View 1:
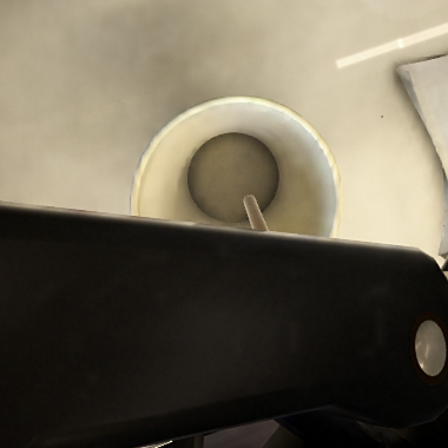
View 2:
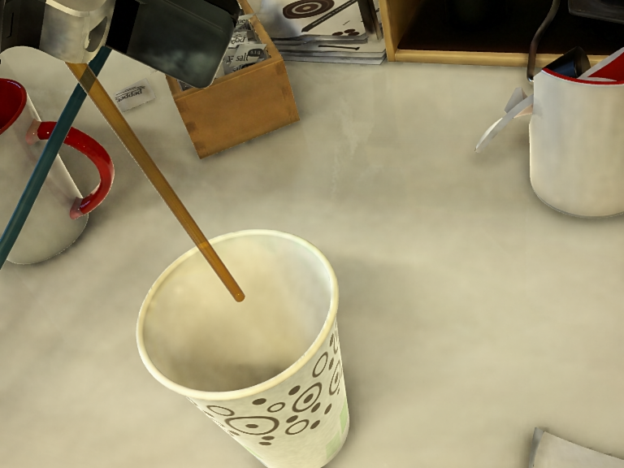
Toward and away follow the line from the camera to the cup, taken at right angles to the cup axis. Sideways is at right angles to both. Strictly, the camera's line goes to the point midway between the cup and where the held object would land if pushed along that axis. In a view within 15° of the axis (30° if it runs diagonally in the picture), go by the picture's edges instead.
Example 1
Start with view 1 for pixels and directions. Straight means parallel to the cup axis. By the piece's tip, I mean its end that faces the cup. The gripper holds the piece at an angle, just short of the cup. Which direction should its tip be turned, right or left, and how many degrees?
Right, 2 degrees

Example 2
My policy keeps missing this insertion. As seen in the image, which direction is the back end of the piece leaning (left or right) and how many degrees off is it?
Right, 2 degrees

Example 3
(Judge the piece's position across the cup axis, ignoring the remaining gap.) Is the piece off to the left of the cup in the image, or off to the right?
It's off to the right.

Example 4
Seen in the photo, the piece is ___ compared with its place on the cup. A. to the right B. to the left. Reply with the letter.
A

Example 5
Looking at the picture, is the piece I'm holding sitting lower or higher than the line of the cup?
higher

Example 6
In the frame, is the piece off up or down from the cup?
up

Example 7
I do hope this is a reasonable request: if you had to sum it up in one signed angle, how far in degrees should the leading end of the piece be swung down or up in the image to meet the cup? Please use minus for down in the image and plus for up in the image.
-7°

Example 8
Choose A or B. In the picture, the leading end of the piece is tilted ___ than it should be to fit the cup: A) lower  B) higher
B
